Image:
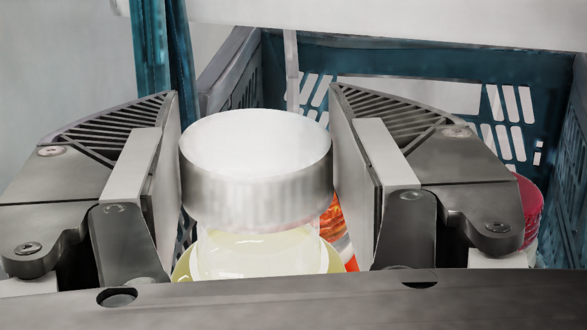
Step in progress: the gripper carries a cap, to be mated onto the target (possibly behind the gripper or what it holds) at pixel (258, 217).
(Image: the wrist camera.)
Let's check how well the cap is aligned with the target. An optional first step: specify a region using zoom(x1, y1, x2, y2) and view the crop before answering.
zoom(130, 70, 390, 330)
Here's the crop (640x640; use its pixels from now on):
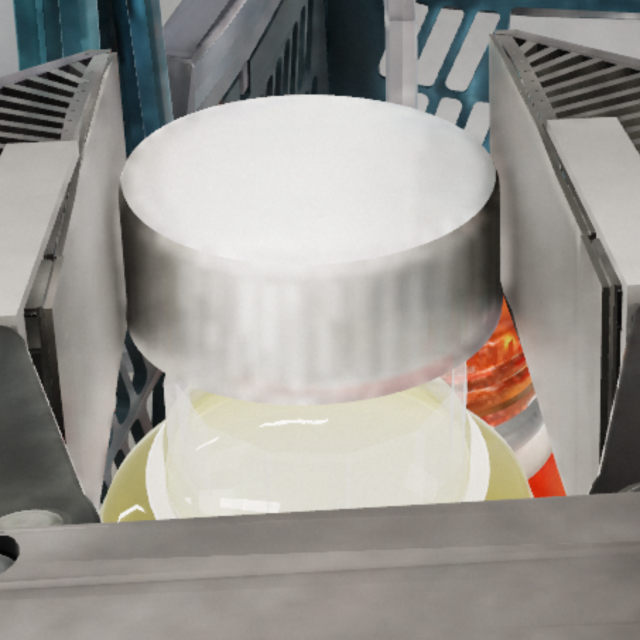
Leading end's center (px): (314, 302)
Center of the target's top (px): (315, 363)
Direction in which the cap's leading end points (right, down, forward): [0.00, 0.89, 0.46]
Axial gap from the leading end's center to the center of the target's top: 0.011 m
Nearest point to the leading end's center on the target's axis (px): (314, 282)
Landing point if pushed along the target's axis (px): (316, 384)
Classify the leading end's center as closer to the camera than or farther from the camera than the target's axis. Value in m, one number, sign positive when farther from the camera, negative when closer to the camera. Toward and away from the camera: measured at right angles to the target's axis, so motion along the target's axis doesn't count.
-0.004
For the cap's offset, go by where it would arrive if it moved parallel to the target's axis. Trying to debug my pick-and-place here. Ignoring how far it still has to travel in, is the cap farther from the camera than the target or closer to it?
Closer
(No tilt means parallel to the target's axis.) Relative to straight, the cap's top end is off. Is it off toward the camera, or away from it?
away
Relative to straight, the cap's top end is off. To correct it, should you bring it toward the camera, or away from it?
toward
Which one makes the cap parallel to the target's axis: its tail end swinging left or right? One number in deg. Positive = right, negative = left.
+0.4
